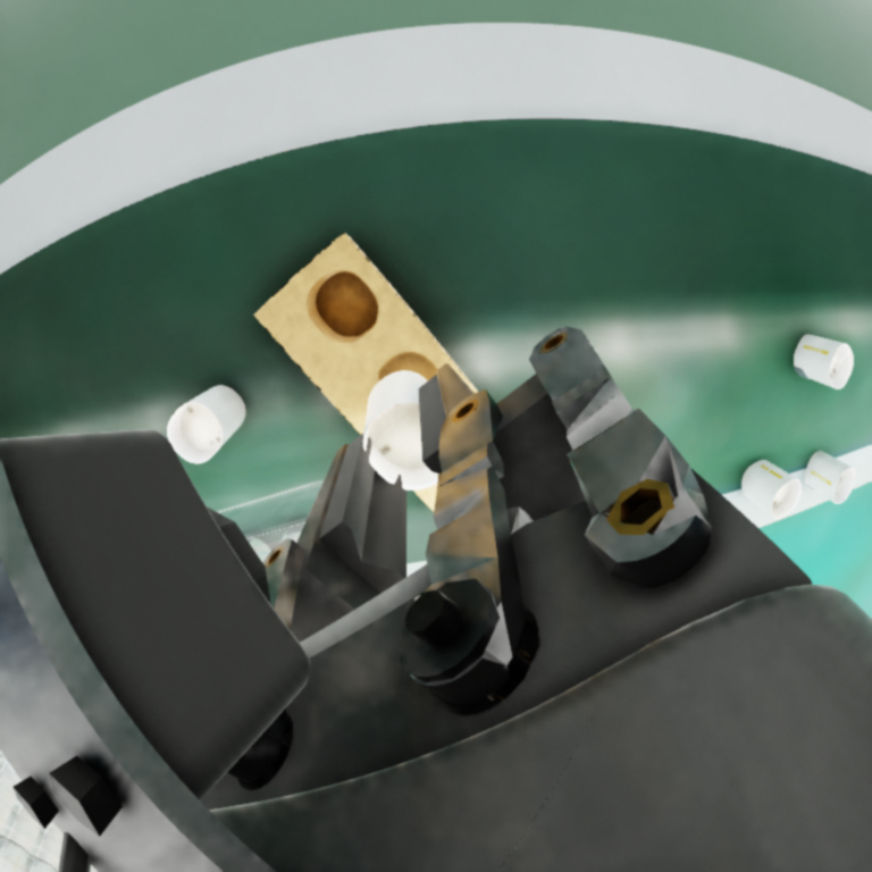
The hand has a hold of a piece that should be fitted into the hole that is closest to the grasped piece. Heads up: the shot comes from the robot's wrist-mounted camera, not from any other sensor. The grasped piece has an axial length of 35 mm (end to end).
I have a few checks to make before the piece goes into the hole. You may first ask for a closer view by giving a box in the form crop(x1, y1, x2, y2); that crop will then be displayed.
crop(320, 310, 500, 490)
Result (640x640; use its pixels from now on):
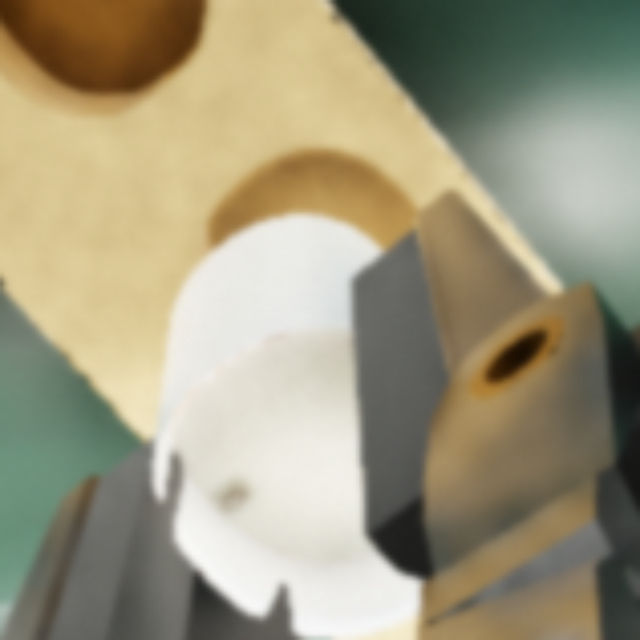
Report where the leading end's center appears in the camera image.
(310, 347)
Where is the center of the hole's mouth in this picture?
(325, 274)
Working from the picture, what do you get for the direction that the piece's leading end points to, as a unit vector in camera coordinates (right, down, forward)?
[-0.11, -0.41, 0.90]
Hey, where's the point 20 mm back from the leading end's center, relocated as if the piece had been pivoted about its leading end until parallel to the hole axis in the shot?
(312, 407)
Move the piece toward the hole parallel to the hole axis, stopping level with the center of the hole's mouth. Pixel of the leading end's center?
(307, 279)
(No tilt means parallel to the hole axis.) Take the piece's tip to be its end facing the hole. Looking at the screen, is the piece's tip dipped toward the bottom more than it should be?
No
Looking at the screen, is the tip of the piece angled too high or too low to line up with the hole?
Too high
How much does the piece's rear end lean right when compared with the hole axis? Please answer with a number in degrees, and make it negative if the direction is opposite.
+2
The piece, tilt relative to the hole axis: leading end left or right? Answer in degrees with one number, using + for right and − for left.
-2
